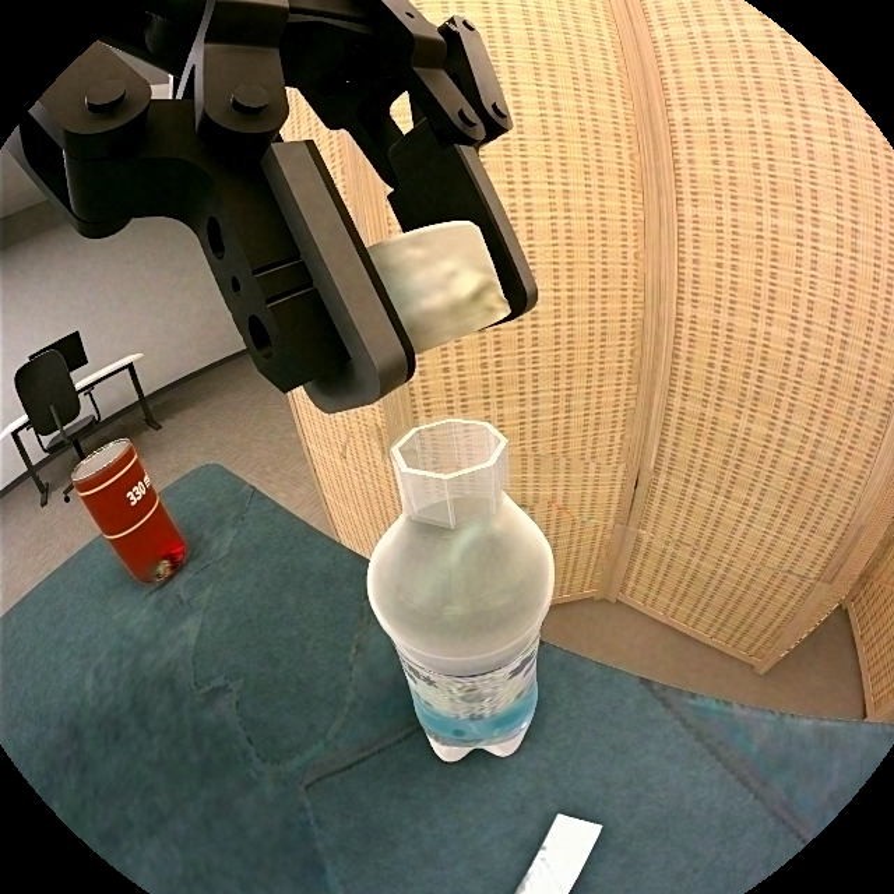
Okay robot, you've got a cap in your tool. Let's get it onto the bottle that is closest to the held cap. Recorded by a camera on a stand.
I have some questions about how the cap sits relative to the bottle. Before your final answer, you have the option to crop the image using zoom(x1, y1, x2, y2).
zoom(240, 250, 610, 620)
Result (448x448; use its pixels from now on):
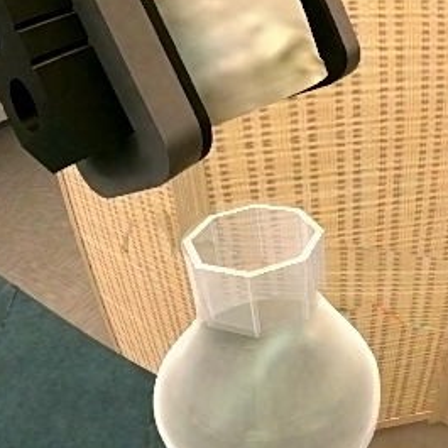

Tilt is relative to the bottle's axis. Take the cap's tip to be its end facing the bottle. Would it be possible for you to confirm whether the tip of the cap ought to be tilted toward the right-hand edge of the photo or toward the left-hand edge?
It ought to be tilted toward the left-hand edge.

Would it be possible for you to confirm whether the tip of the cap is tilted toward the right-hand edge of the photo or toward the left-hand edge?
It is tilted toward the right-hand edge.

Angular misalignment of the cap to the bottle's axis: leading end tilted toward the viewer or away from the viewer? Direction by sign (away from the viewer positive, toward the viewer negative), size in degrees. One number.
-6

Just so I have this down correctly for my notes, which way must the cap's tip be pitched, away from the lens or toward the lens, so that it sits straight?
Away

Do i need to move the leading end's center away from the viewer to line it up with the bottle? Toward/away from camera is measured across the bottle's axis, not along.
yes
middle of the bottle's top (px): (252,235)
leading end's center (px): (225,105)
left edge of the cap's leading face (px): (130,143)
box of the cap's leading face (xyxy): [128, 72, 327, 148]
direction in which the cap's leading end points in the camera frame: [0.33, 0.86, 0.40]
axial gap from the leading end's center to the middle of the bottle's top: 25.7 mm
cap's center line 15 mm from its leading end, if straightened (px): (212,7)
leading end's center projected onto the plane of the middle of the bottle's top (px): (246,250)
